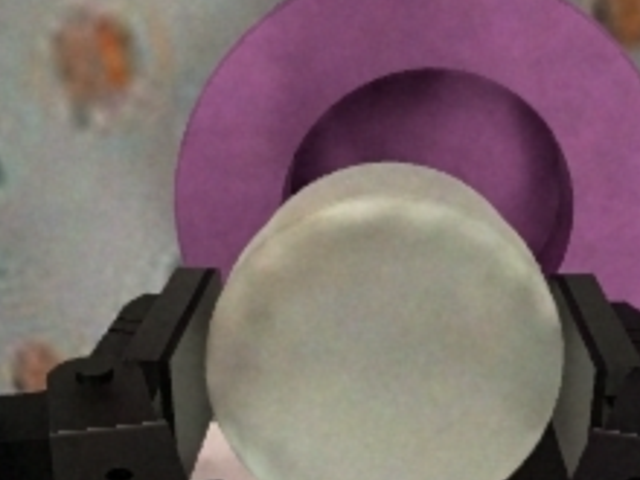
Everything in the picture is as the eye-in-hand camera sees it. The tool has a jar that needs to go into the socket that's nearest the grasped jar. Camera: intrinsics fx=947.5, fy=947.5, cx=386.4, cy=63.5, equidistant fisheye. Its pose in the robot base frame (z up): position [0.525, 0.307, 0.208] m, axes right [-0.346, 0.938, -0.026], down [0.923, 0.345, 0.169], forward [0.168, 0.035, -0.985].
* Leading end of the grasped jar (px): (384, 302)
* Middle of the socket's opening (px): (426, 219)
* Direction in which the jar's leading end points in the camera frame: [0.02, -0.15, 0.99]
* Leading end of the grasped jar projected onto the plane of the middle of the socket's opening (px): (387, 258)
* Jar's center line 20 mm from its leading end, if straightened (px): (380, 353)
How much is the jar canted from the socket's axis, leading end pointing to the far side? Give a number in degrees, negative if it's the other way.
1
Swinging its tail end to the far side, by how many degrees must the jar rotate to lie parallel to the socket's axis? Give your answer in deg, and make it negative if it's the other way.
1
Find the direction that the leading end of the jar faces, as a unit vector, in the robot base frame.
[0.02, 0.00, -1.00]
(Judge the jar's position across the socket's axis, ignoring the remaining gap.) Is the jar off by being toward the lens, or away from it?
Away from the lens, 8 mm.
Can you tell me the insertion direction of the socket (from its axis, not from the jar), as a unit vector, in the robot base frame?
[0.00, 0.00, -1.00]
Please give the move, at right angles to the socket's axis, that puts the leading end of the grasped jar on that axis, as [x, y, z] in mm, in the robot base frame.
[-10.6, 4.3, 0.0]
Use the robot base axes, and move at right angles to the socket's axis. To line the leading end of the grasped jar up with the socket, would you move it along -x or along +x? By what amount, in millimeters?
11 mm -x
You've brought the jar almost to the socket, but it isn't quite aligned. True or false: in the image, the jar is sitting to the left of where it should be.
True
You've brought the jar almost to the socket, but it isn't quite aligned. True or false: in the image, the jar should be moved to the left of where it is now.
False
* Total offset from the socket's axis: 11 mm
